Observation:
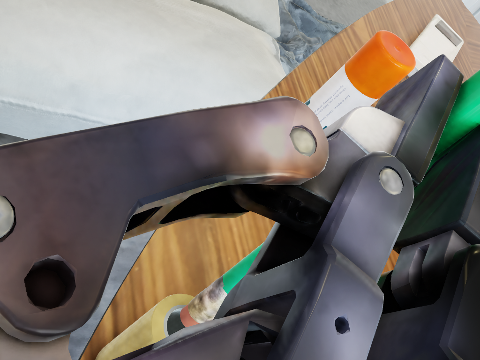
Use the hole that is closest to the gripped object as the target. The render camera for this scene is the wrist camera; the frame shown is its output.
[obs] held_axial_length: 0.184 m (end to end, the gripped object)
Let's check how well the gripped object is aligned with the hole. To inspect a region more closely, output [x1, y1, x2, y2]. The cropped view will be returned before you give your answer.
[130, 240, 250, 360]
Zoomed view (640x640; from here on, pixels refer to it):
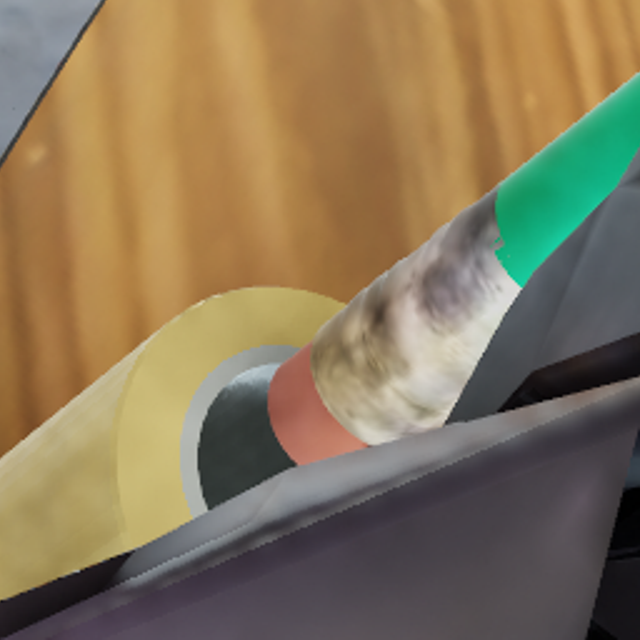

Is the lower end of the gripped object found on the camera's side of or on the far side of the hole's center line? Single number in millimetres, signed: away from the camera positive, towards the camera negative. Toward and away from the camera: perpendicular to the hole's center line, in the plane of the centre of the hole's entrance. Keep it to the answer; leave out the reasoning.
2.4

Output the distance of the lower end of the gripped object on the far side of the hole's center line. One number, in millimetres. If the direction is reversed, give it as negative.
2.4

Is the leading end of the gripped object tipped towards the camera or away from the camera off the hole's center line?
Towards

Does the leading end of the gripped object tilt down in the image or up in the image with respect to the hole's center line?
Down

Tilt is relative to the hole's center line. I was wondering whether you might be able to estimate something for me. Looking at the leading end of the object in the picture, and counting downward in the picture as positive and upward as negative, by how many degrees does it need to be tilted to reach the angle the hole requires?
-2°

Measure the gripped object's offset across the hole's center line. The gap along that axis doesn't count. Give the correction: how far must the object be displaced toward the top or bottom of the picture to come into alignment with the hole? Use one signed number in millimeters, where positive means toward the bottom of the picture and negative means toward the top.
+2.3 mm

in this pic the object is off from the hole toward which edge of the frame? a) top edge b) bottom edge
a

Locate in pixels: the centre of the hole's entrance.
[302, 479]

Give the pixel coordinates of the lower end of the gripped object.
[316, 424]

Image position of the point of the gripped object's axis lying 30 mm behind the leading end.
[593, 205]

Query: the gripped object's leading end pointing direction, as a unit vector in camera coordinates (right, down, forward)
[-0.60, 0.57, 0.56]

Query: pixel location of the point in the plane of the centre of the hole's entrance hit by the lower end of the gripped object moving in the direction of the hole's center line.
[308, 430]

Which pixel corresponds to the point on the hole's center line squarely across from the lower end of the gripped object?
[310, 474]

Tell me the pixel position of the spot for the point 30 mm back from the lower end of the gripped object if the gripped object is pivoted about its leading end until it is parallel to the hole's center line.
[562, 252]

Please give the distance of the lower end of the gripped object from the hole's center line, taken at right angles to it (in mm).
3.3 mm
